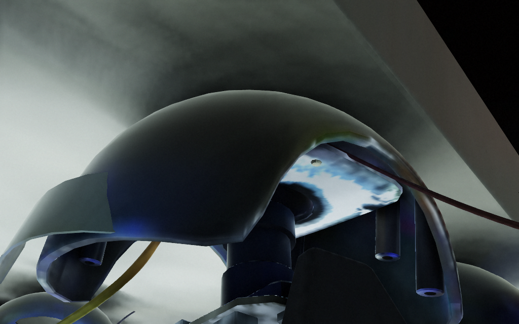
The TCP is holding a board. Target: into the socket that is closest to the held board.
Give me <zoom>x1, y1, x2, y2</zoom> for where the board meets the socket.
<zoom>160, 64, 420, 324</zoom>
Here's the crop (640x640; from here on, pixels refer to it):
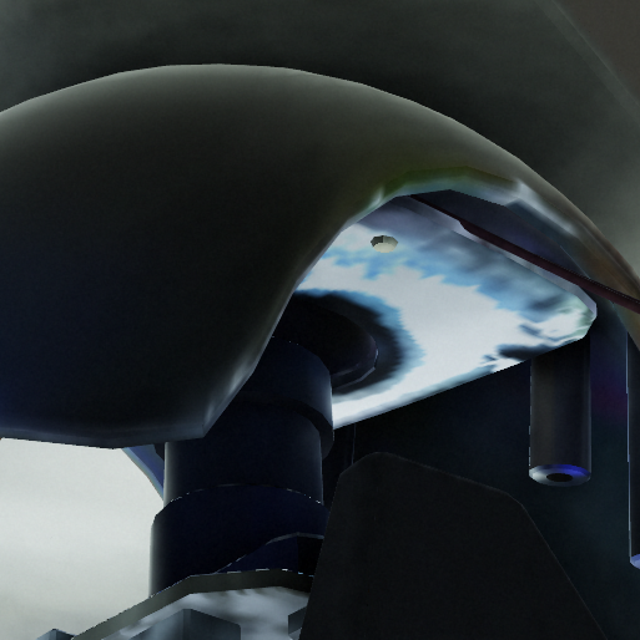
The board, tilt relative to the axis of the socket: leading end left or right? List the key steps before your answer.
Leading end at x=242, y=380
20 mm back along its center line: x=244, y=582
If it were straight, that would be at x=217, y=597
The difference has a component of 24.6 px right
At about 11.9 px/mm, that's 24.6 / 11.9 = 2.1 mm
Its rear end leans asin(2.1 / 20) = 6° that way, so its leading end points left
So: Left
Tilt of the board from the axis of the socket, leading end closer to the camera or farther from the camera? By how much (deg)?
Farther, 12°
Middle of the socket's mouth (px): x=248, y=347
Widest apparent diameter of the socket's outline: 257 px
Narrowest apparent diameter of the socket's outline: 102 px
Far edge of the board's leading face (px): x=239, y=426
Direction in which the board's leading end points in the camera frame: [-0.01, -0.78, 0.63]
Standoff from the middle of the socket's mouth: 3.3 mm
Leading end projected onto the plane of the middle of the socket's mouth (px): x=246, y=347
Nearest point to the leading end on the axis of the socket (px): x=244, y=380
